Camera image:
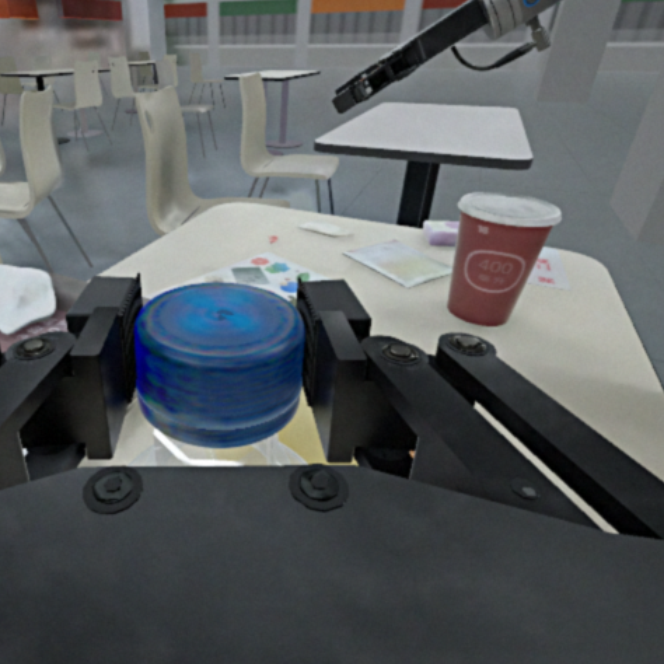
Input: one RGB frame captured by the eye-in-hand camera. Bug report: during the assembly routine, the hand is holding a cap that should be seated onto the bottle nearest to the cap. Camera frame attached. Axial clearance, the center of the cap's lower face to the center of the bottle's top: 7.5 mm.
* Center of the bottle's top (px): [217, 418]
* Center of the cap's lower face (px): [218, 391]
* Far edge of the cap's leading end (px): [218, 347]
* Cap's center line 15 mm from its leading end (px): [219, 324]
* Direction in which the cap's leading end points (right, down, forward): [-0.02, 0.91, 0.42]
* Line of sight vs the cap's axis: 52°
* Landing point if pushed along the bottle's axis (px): [218, 419]
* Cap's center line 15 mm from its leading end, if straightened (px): [218, 326]

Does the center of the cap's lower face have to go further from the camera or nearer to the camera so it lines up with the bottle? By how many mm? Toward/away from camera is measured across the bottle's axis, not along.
Further, 0.5 mm

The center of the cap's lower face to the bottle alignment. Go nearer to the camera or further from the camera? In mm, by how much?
Further, 0.5 mm

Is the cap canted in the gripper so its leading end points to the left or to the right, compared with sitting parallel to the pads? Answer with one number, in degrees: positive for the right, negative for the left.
0

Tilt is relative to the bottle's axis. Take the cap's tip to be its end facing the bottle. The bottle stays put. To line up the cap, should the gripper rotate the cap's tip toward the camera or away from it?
Rotate the tip 3° away from the camera.

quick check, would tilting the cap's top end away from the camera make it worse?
yes
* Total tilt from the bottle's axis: 3°
